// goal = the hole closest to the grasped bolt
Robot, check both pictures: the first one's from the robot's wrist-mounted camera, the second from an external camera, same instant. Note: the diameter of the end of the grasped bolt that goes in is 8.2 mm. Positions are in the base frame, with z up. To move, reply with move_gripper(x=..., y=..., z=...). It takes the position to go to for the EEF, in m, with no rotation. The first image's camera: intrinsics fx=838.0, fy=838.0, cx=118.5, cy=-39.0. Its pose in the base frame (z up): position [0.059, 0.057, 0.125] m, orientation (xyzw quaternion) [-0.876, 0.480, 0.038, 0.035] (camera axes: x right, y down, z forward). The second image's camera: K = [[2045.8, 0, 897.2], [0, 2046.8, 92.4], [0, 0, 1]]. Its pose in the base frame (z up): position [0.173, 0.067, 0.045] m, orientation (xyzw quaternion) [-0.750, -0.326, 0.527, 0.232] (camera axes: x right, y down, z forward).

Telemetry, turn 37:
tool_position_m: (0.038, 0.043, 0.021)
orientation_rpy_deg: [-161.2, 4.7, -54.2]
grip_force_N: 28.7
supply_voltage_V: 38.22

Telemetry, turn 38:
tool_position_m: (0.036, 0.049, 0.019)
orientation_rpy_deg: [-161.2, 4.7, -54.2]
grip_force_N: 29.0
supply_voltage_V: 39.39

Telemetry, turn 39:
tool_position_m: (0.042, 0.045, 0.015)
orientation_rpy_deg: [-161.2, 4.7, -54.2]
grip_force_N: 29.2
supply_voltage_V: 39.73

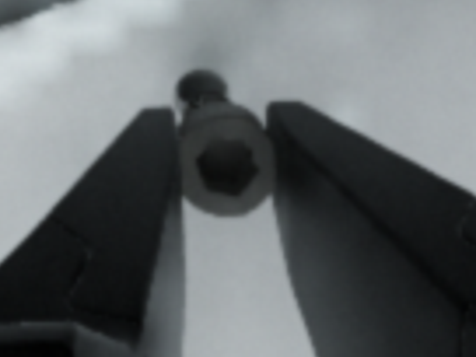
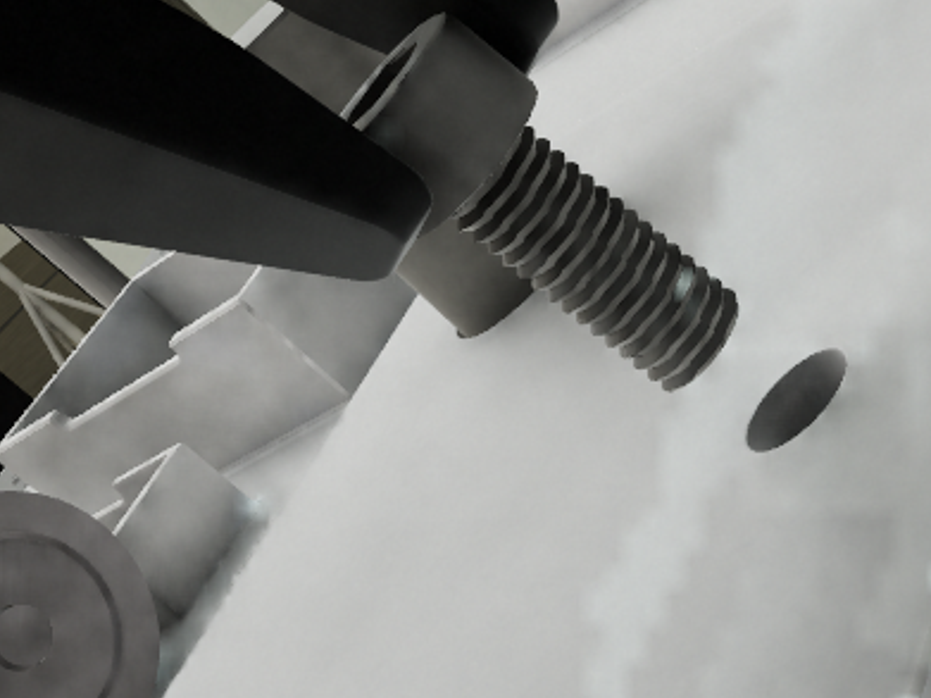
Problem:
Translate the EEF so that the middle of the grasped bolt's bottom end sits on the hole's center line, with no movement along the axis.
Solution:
move_gripper(x=0.043, y=0.047, z=0.015)
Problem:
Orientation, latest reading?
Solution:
[-161.2, 4.7, -54.2]
